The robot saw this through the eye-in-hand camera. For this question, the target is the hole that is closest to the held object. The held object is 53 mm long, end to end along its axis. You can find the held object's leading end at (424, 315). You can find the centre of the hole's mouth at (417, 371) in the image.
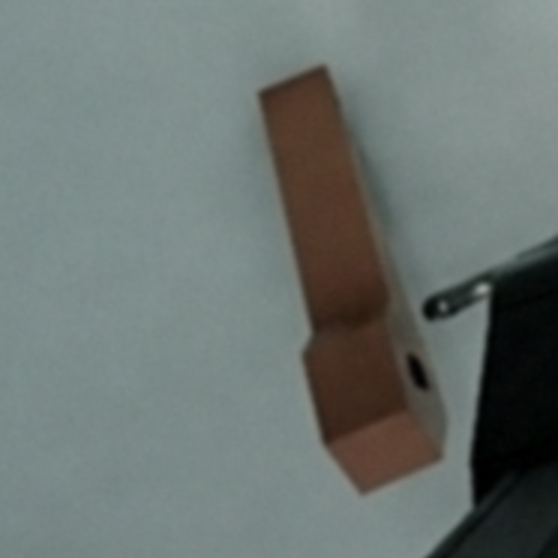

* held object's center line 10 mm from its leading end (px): (471, 290)
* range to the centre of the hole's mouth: 22.3 cm
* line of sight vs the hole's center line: 77 degrees
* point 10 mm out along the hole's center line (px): (466, 350)
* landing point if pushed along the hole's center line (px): (398, 326)
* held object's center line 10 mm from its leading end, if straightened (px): (473, 293)
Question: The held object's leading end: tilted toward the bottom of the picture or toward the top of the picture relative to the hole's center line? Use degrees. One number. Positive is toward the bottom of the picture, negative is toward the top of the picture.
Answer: 3
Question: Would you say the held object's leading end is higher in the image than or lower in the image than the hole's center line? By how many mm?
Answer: 9.0 mm higher
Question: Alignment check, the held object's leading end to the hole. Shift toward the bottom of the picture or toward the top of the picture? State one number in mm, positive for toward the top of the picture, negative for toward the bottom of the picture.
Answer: -9.0
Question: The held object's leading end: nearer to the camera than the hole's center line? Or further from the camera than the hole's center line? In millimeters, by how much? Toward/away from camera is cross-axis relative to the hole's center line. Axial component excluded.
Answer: Can't tell exactly from this view: probably between 11.0 mm nearer and 0.0 mm. A closer look or another angle would help.
